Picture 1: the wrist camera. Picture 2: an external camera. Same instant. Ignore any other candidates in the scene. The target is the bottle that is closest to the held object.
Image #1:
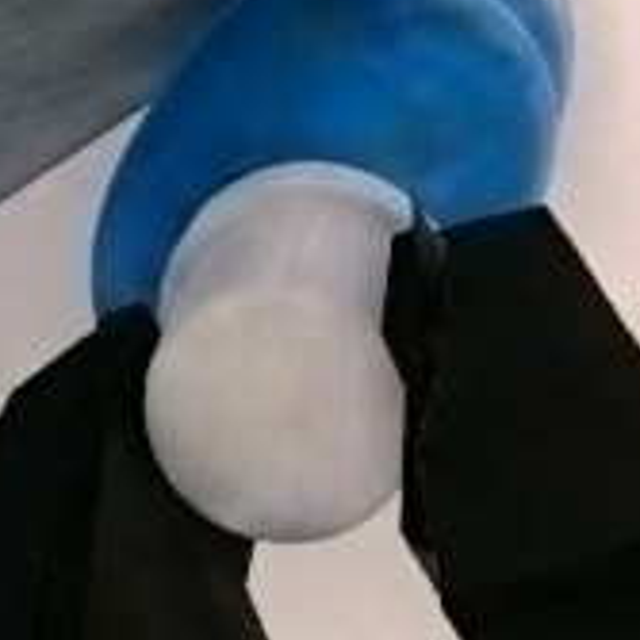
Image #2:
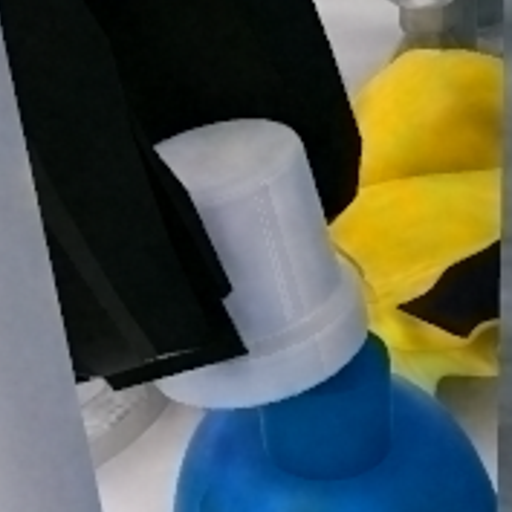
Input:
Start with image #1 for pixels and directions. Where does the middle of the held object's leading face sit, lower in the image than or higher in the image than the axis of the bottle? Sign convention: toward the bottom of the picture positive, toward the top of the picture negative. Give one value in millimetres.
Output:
3.3
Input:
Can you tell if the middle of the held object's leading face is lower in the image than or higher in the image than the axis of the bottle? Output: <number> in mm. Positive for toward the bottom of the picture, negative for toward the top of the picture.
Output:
3.3
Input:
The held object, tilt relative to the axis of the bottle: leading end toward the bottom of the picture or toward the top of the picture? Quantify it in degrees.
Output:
7.0 deg up
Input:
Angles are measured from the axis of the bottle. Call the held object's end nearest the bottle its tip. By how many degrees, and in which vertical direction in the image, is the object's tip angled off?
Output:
7.0° up
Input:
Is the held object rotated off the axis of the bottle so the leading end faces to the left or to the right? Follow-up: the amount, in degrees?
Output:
4.5 deg left
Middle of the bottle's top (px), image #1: (253, 254)
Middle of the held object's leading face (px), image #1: (315, 302)
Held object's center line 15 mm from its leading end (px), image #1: (293, 371)
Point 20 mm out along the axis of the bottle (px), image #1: (193, 306)
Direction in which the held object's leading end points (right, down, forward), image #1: [0.14, -0.19, 0.97]
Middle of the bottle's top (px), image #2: (320, 355)
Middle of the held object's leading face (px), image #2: (257, 343)
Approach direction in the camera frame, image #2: [0.16, 0.82, 0.55]
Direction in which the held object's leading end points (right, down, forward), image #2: [0.29, 0.83, 0.48]
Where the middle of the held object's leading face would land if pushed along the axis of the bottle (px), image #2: (260, 367)
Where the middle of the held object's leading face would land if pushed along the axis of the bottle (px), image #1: (322, 293)
